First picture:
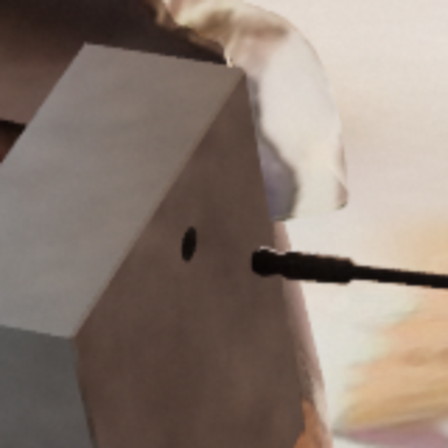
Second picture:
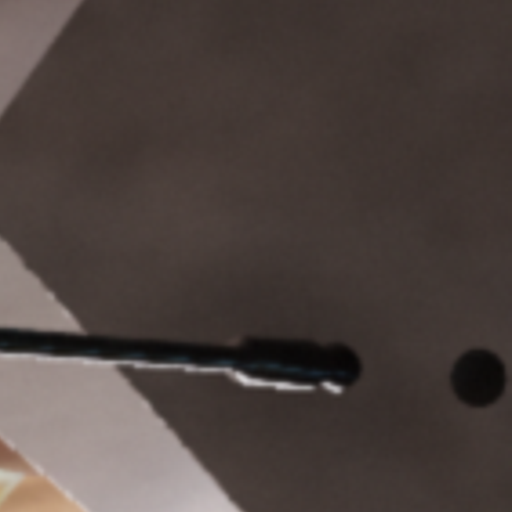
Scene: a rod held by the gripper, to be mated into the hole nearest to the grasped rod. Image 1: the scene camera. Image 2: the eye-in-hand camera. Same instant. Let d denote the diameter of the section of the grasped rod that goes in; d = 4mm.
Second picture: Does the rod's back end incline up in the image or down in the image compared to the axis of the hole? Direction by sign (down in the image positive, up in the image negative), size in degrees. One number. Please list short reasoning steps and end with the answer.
Leading end at (348, 367)
30 mm back along its center line: (97, 348)
If it were straight, that would be at (97, 323)
The difference has a component of 24.4 px down in the image
At about 13.76 px/mm, that's 24.4 / 13.76 = 1.8 mm
Its back end leans asin(1.8 / 30) = 3° that way, so its leading end points up in the image
Answer: 3
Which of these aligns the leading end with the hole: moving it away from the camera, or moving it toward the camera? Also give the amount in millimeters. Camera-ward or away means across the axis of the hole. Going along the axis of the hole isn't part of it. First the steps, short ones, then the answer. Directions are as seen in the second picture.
The second picture: leading end at (348, 367), hole at (478, 378)
The first picture: leading end at (252, 260), hole at (189, 244)
Let g be the gap along the axis, d the offset away from the second picture's camera, and s the offset downward in the second picture
s ≈ 1.0 mm
In the second picture it looks 9.3 mm out along the axis: 0.53 g + 0.85 d = 9.3
In the first picture it looks 8.5 mm out along the axis: 0.92 g + 0.38 d + 0.09 s = 8.5
Solving: g = 6.2 mm, d = 7.1 mm
Answer: Toward, 7.1 mm
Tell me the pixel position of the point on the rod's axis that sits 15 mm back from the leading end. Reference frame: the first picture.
(359, 272)
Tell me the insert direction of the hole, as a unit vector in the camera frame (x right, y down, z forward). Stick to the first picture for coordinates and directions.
[-0.92, -0.15, 0.36]
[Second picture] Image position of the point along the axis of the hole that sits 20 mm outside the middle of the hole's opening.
(321, 349)
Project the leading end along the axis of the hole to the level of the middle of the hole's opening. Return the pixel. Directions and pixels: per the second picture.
(395, 375)
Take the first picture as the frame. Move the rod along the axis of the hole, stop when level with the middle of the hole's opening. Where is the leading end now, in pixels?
(209, 253)
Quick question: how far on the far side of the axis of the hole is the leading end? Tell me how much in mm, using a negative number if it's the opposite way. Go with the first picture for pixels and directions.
7.1
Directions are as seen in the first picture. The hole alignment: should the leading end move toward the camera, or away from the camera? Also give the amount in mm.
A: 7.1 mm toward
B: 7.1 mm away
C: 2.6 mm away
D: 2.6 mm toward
A
